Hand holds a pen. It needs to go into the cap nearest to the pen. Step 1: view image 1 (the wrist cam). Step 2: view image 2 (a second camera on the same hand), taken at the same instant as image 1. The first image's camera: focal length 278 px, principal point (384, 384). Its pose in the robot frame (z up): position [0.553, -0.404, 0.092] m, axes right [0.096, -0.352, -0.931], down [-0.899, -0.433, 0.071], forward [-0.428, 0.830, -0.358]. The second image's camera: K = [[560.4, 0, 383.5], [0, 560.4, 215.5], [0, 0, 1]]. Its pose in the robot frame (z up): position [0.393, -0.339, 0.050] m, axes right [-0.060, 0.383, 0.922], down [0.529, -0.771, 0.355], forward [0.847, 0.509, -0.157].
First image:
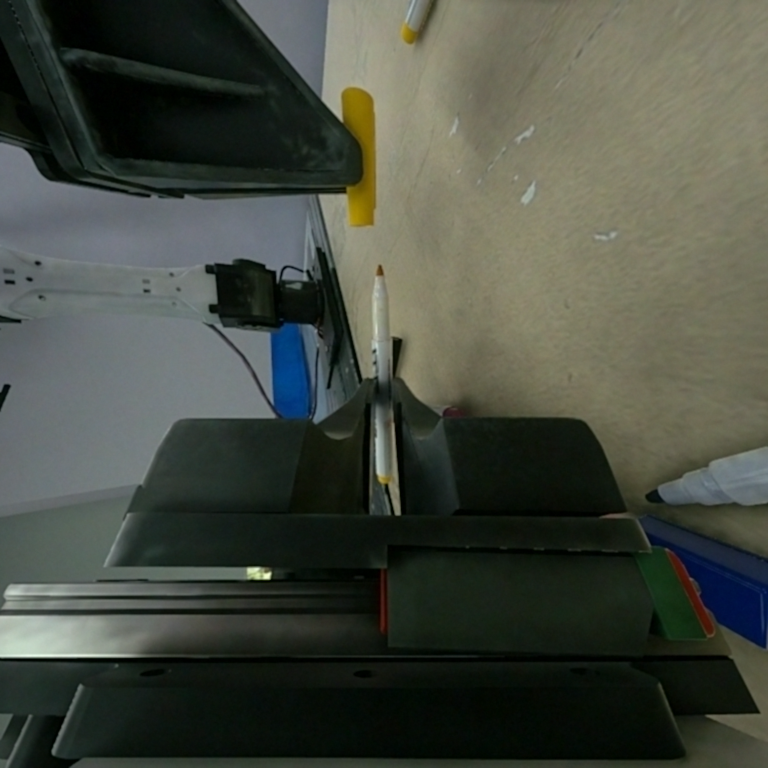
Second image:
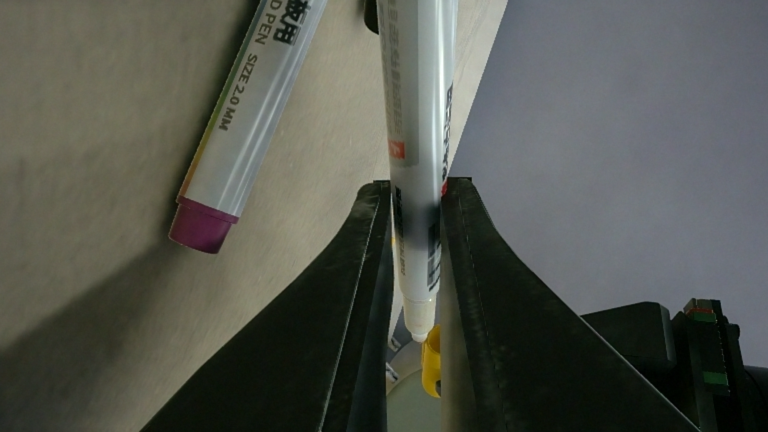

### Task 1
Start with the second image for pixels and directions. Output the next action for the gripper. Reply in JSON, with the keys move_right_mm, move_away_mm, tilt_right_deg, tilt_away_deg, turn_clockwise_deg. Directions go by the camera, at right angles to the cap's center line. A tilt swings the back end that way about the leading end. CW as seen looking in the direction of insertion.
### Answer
{"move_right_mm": 7.0, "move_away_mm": 7.3, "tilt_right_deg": 1, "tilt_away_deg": -2, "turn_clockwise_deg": 0}
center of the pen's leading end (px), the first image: (379, 264)
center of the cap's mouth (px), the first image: (361, 226)
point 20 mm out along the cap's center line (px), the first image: (363, 275)
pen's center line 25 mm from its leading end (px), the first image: (381, 320)
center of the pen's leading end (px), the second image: (419, 341)
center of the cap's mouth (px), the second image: (443, 339)
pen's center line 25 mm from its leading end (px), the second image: (419, 300)
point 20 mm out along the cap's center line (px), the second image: (446, 313)
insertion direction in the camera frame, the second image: [0.04, 0.56, 0.82]
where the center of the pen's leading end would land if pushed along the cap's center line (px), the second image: (419, 359)
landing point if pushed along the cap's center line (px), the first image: (379, 225)
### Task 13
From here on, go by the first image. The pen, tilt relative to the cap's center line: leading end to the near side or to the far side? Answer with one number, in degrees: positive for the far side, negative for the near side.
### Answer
-2
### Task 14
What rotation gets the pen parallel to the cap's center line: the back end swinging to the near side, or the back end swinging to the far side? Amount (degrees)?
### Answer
2 degrees to the near side
